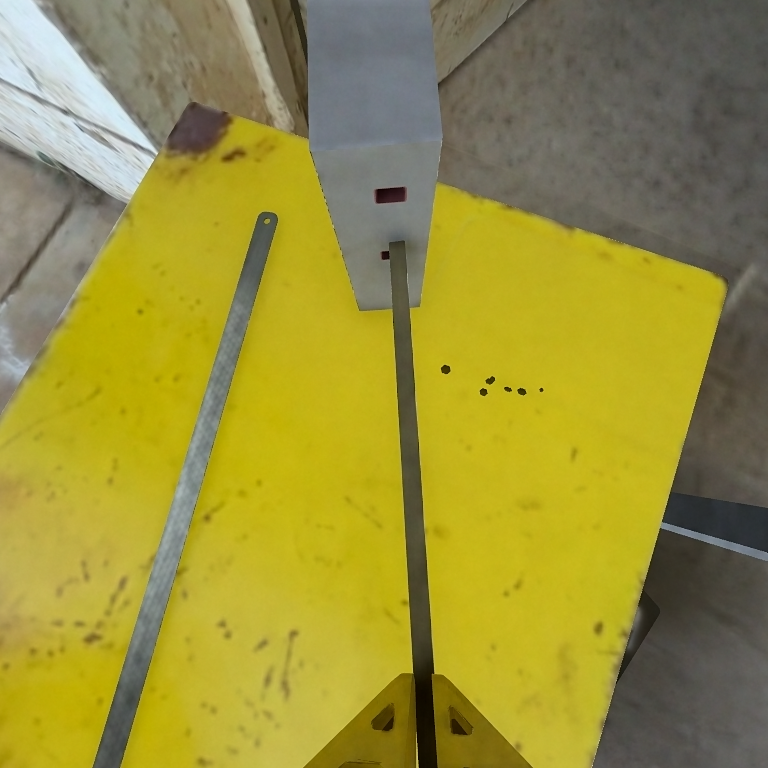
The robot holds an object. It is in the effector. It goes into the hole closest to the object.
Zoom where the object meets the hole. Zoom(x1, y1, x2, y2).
zoom(330, 180, 460, 310)
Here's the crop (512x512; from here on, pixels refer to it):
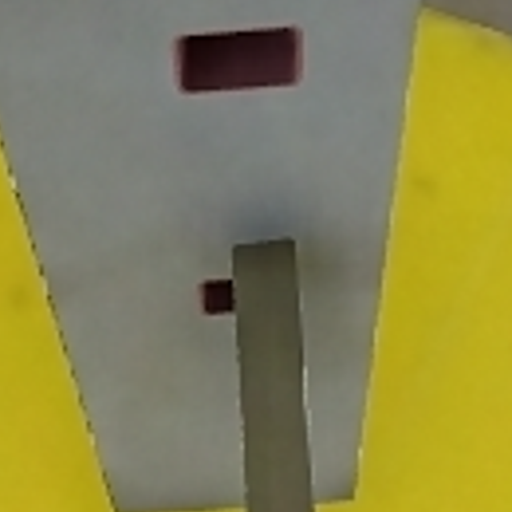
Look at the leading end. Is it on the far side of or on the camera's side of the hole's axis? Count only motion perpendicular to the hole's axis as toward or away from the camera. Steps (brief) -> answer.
Leading end at (263, 248), hole at (248, 295)
Gap along the axis ≈ 1.1 mm
Pushed straight in, it lands at (263, 238)
Its miss has a component of 55.6 px towards the camera
Scale that way ≈ 5.72 px/mm
Offset = 55.6 / 5.72 = 9.7 mm
So: camera's side
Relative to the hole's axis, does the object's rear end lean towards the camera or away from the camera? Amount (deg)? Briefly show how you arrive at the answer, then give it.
If it were straight, the object would be seen about 57° from end-on
It's seen about 56° from end-on
Its rear end leans 57 - 56 = 1° towards the camera, so its leading end points away from the camera
So: 1° towards
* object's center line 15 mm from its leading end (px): (272, 392)
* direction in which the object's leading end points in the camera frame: [-0.05, -0.98, 0.20]
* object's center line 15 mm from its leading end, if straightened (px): (273, 393)
